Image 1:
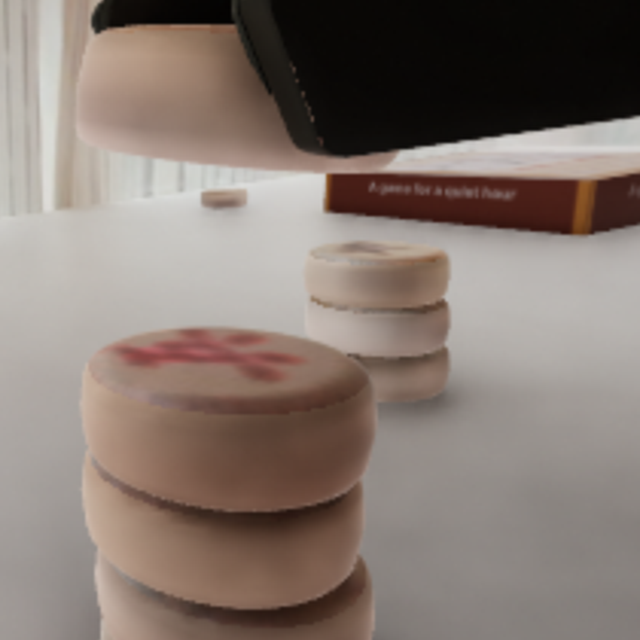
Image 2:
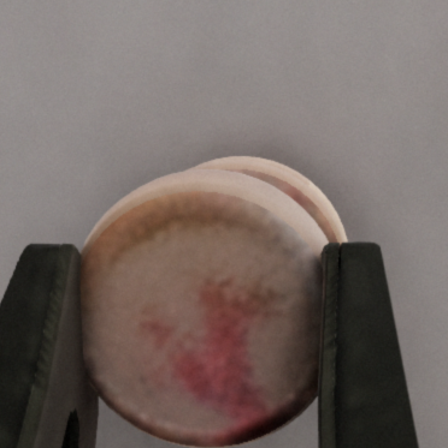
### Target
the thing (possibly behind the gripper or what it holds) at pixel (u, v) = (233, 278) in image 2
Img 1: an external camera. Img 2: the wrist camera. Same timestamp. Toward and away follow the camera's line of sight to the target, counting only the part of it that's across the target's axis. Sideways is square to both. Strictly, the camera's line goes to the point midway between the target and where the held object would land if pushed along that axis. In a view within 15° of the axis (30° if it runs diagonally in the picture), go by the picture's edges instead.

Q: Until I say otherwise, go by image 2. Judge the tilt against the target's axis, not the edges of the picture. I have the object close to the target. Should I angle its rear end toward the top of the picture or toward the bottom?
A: Top

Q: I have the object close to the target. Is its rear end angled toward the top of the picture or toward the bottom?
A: Bottom

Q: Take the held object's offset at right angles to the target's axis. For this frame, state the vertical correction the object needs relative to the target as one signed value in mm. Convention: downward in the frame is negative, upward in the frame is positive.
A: -1.0 mm

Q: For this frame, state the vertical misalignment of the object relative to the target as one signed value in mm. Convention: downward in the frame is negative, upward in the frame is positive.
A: +1.0 mm

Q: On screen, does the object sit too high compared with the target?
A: Yes

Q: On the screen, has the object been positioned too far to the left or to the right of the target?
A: It has been positioned too far to the left.

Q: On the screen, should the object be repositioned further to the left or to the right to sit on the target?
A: It should be repositioned further to the right.

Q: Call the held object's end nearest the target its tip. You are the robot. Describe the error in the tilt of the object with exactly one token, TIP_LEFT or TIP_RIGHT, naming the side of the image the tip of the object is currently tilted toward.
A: TIP_RIGHT
